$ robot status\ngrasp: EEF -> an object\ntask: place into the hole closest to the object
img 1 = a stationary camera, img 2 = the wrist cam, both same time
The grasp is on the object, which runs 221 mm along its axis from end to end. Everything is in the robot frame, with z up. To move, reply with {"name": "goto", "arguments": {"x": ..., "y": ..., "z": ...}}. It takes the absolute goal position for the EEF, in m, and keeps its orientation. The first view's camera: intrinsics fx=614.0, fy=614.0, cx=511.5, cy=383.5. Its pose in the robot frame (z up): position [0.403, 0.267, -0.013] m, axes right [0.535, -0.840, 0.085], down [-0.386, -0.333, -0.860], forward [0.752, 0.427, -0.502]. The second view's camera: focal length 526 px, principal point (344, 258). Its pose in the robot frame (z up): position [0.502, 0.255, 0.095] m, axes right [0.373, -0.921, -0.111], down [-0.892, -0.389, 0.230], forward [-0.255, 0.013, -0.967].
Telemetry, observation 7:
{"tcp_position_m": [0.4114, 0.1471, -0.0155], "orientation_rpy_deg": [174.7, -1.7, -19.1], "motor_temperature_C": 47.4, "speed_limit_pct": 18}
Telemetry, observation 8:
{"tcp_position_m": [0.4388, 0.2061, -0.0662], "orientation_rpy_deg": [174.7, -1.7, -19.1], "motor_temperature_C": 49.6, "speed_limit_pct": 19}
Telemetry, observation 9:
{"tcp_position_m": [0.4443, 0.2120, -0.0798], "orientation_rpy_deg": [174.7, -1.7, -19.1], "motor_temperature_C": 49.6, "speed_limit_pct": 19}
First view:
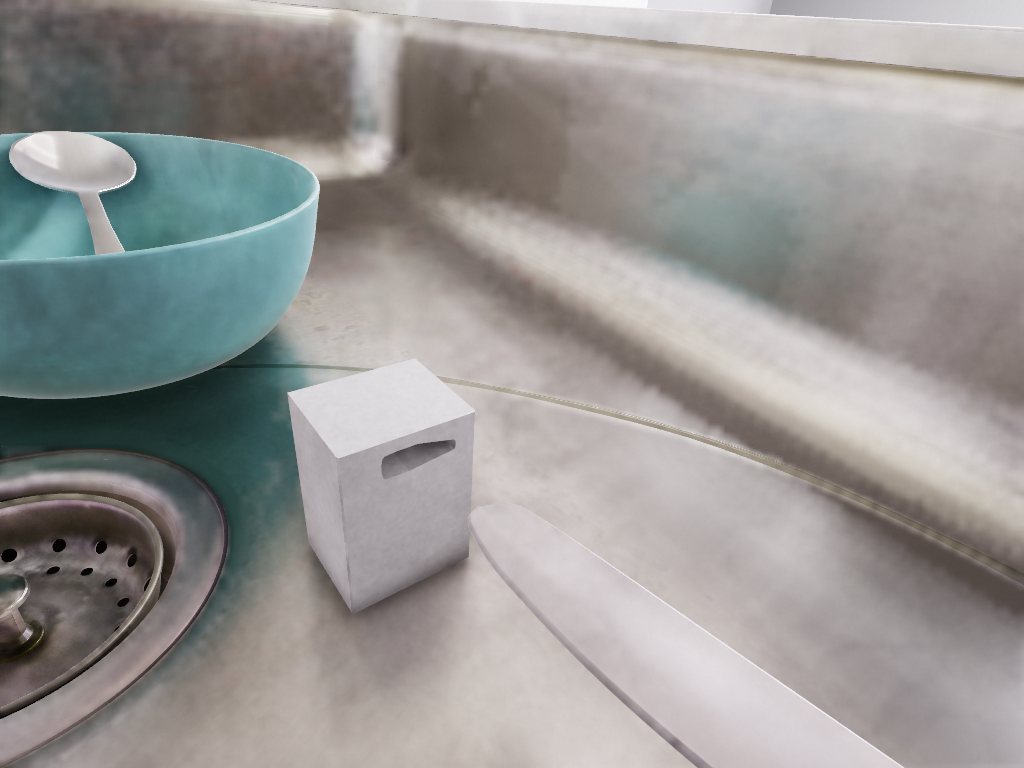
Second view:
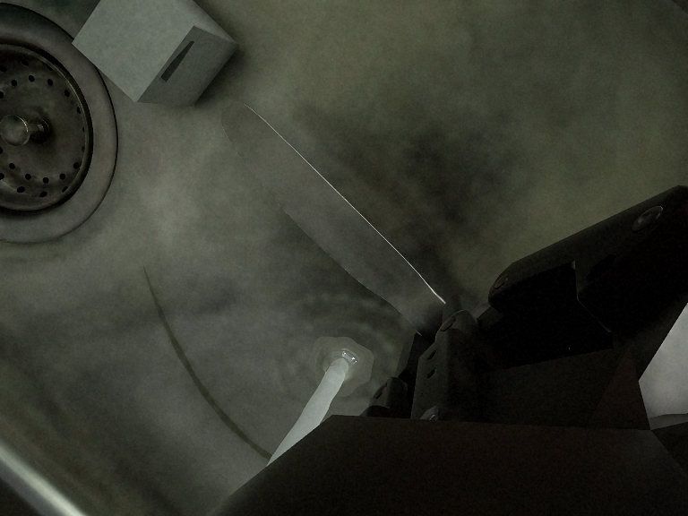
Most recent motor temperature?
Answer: 49.6 C
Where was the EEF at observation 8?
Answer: [0.4388, 0.2061, -0.0662]
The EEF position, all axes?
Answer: [0.4443, 0.2120, -0.0798]
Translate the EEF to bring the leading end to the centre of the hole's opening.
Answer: {"name": "goto", "arguments": {"x": 0.4528, "y": 0.2349, "z": -0.0821}}
